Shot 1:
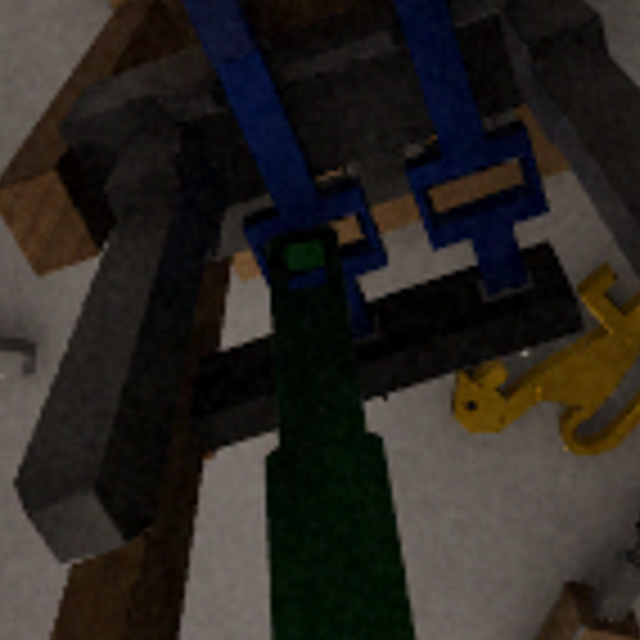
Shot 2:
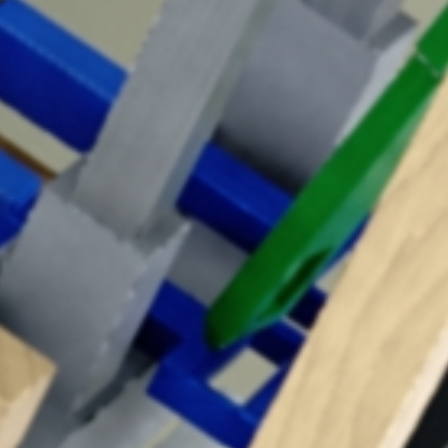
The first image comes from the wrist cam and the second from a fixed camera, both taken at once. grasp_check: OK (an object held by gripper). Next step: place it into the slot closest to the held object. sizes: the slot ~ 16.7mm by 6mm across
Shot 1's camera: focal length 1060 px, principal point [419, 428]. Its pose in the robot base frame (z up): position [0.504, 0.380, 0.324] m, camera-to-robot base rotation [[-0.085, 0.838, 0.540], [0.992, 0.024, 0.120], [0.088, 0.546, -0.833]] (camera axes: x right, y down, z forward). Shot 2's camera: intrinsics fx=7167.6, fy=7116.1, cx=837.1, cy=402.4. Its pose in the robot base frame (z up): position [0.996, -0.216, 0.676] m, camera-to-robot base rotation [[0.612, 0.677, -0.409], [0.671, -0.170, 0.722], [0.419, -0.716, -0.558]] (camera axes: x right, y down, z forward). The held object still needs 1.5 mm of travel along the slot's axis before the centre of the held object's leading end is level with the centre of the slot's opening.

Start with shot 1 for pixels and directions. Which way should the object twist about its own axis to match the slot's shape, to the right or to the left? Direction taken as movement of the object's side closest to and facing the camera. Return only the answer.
Left
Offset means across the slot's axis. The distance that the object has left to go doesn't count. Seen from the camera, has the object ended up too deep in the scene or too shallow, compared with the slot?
Too shallow
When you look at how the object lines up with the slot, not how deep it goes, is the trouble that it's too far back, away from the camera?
No
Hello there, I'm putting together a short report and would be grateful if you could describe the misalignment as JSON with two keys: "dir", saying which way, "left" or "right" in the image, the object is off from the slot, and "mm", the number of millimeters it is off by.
{"dir": "left", "mm": 2.4}
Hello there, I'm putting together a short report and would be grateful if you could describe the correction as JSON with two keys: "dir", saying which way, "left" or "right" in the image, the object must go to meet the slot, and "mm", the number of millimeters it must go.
{"dir": "right", "mm": 2.4}
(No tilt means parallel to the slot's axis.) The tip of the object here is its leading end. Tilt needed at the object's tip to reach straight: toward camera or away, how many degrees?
Away, 9°
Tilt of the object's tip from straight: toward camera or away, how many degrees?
Toward, 9°
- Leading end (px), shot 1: [302, 234]
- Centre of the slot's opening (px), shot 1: [316, 248]
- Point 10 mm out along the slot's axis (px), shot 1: [317, 271]
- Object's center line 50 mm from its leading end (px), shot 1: [322, 423]
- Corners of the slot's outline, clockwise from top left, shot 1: [262, 247], [356, 213], [370, 248], [277, 281]
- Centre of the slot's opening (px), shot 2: [252, 359]
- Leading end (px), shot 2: [227, 336]
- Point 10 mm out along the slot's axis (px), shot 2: [282, 301]
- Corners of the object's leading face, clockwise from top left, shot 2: [195, 338], [242, 316], [259, 334], [211, 357]
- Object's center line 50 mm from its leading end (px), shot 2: [432, 81]
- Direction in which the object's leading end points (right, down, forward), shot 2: [-0.55, 0.62, 0.57]
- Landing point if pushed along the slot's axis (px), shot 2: [222, 345]
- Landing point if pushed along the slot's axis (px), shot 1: [302, 230]
